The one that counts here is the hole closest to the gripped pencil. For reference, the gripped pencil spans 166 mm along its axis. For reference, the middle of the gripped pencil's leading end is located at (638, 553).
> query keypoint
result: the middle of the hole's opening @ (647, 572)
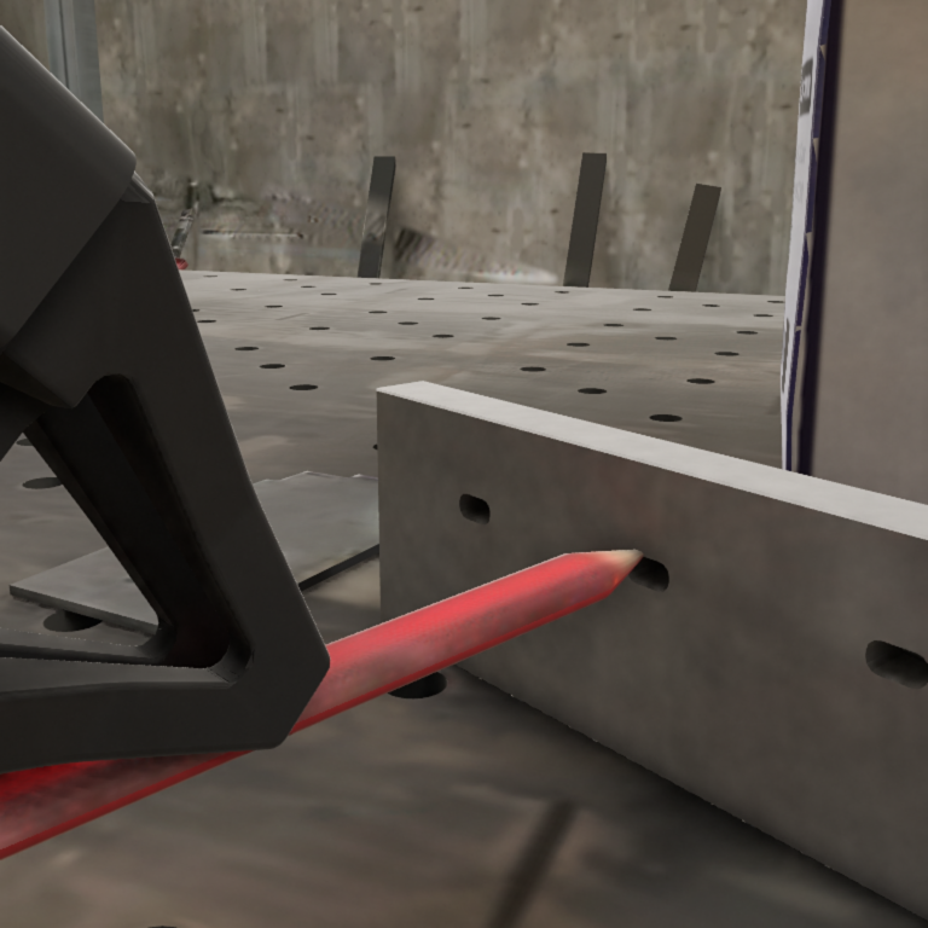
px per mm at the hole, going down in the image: 5.2
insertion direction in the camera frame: [0.77, -0.17, 0.62]
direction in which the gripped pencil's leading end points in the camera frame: [0.75, -0.21, 0.63]
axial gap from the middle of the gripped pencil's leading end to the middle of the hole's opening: 3 mm
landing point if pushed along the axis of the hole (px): (648, 550)
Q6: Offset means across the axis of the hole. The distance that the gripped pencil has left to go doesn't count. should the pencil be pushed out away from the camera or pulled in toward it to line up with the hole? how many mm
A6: pushed out away from the camera, 2 mm
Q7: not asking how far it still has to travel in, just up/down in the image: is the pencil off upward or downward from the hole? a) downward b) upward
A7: b
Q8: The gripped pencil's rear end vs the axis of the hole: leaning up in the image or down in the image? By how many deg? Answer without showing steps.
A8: down, 2.6°
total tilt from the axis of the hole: 2.6°
